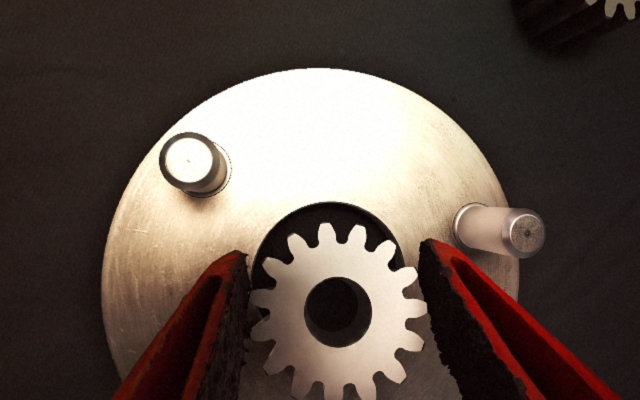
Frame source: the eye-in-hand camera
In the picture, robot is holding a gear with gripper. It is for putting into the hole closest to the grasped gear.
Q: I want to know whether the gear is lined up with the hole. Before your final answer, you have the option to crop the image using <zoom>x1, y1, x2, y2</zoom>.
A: <zoom>90, 20, 470, 400</zoom>
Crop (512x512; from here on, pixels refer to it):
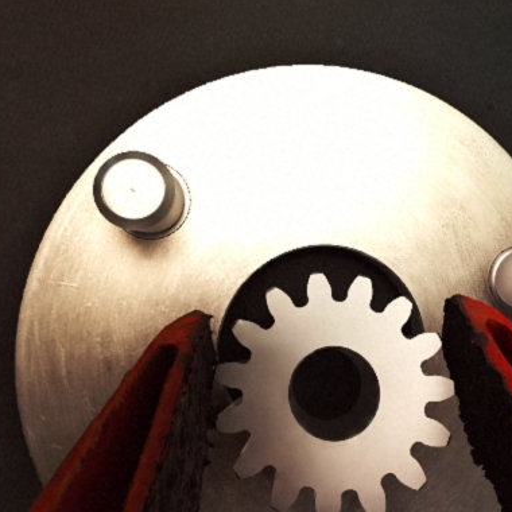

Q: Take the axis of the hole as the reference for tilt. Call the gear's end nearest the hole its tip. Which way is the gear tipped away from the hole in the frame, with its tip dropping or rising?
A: dropping

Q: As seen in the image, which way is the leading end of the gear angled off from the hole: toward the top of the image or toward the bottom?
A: bottom

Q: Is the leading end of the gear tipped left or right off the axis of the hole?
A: right

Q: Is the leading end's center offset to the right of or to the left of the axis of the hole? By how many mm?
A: 2 mm left

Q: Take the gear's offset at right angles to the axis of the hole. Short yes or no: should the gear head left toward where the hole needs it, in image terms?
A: No

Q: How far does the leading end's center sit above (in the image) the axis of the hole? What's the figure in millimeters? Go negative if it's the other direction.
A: -5

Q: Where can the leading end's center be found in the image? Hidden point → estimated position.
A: [326, 383]

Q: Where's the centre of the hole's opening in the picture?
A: [324, 351]

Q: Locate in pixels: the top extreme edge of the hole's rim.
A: [324, 245]

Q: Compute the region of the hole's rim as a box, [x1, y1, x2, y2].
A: [218, 245, 423, 456]

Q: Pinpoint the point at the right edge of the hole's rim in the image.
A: [424, 347]

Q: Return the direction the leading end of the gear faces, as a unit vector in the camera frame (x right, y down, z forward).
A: [-0.02, 0.20, 0.98]

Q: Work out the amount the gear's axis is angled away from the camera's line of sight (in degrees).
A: 5

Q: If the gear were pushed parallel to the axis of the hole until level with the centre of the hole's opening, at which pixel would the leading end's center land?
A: [317, 371]
